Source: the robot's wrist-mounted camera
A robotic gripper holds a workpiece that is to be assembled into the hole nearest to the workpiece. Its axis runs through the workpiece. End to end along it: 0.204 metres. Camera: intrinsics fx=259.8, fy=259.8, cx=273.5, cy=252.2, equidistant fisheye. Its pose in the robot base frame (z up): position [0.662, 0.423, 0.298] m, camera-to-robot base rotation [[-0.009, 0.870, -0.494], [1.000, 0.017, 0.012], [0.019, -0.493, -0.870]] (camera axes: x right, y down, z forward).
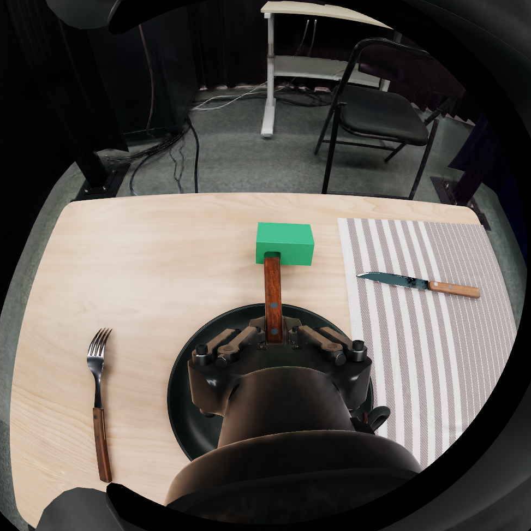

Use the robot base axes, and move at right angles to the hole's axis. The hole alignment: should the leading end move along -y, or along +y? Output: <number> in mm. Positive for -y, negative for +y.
0
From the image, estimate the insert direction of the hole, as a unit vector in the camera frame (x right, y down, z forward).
[0.00, -0.59, 0.81]
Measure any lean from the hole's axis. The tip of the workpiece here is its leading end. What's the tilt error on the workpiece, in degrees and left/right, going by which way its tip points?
2° left
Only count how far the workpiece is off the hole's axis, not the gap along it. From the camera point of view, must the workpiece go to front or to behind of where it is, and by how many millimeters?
To front, 3 mm
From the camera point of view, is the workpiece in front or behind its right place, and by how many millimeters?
Behind, 3 mm
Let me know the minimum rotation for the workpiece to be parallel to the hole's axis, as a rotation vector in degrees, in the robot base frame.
[1, -8, -2]
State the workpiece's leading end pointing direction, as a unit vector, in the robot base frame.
[-0.96, -0.03, -0.28]
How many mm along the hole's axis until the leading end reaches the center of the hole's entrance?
3 mm
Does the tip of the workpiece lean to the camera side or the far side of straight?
It leans to the camera side, by 8°.
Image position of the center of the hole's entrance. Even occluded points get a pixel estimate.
[272, 256]
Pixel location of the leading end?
[271, 260]
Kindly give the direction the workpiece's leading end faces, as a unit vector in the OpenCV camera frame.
[-0.03, -0.70, 0.72]
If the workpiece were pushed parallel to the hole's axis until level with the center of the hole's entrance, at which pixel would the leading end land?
[271, 258]
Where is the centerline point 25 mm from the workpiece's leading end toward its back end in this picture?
[272, 278]
